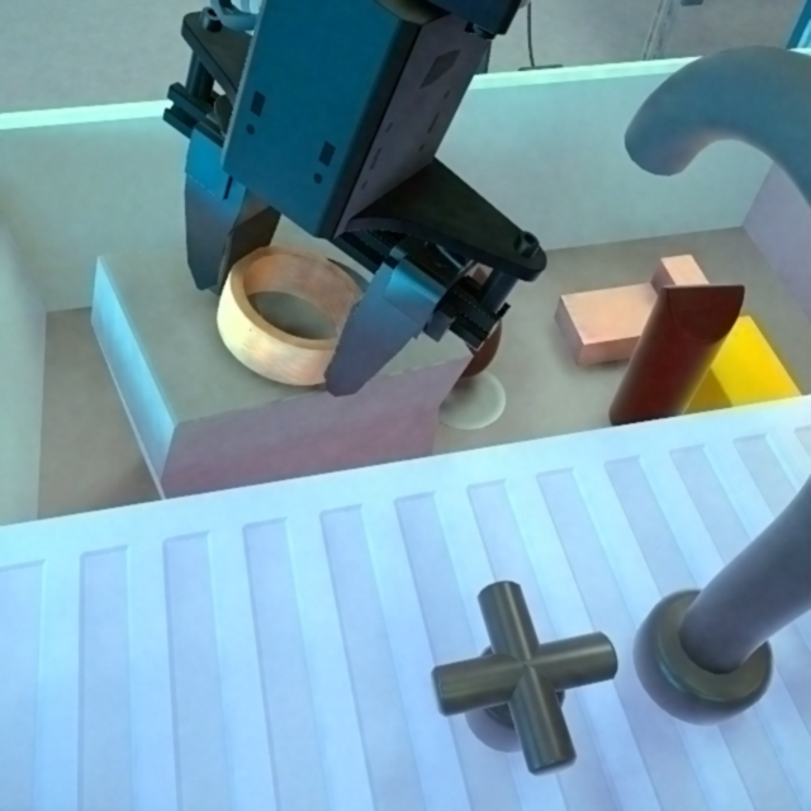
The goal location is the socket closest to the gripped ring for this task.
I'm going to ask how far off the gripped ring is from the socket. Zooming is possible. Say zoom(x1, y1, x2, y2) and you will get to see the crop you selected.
zoom(90, 90, 530, 530)
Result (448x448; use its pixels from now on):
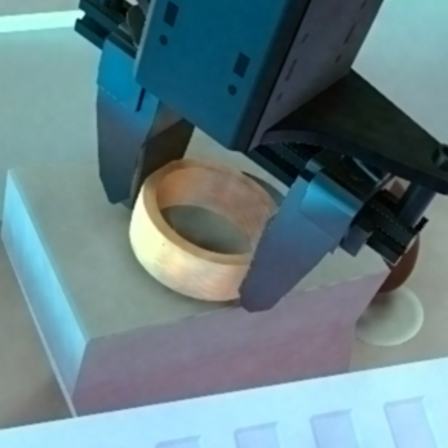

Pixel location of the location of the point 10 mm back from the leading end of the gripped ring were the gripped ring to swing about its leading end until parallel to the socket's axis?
[209, 223]

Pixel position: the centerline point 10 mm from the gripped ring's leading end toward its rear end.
[210, 221]

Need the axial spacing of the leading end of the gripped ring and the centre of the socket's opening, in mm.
1.6

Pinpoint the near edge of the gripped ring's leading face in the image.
[179, 293]

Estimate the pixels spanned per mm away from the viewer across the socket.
2.3

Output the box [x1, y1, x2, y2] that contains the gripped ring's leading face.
[128, 195, 266, 301]

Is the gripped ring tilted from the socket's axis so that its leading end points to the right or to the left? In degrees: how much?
1° left

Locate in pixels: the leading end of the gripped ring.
[199, 246]

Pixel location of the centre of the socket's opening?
[237, 218]

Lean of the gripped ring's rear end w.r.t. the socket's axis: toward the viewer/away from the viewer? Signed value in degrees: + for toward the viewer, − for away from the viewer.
-4

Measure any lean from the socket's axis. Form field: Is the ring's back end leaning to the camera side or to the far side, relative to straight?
The back end leans 4° to the far side.

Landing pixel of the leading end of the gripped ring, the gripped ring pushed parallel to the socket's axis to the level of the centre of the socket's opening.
[198, 250]

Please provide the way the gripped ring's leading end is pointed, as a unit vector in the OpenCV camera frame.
[-0.39, 0.61, 0.69]

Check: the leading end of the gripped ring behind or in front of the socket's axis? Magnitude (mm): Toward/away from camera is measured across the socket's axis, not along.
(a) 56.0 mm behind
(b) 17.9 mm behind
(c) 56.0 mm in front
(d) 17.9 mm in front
d

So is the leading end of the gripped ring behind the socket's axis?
No

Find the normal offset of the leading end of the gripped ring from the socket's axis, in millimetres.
19.2
